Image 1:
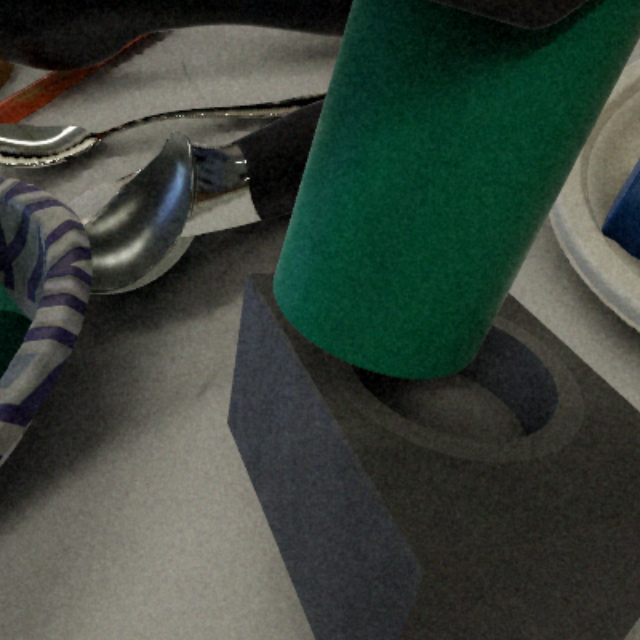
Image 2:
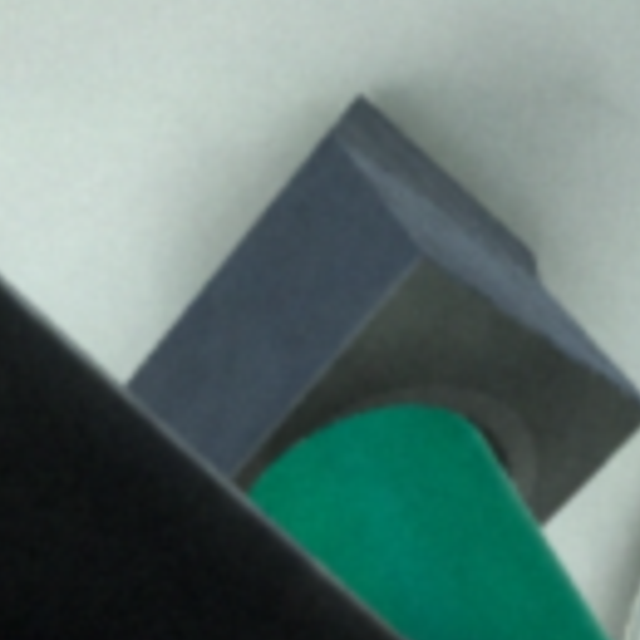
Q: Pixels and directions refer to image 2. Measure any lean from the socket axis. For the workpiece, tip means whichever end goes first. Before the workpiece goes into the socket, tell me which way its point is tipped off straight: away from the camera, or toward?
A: Toward
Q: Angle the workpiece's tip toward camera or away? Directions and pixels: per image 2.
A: away
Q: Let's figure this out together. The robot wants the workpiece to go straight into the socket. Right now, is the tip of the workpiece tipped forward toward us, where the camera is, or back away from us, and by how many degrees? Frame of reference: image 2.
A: Forward toward us, 6.2 degrees.
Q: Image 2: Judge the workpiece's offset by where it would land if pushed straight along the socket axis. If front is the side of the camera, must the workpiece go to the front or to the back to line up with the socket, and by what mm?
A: To the back, 13.1 mm.
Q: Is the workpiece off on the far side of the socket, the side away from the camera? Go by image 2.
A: No
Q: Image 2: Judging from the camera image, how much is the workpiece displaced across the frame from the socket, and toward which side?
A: 2.8 mm toward the left
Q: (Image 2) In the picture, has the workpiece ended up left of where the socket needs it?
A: Yes
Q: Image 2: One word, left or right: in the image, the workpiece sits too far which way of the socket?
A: left
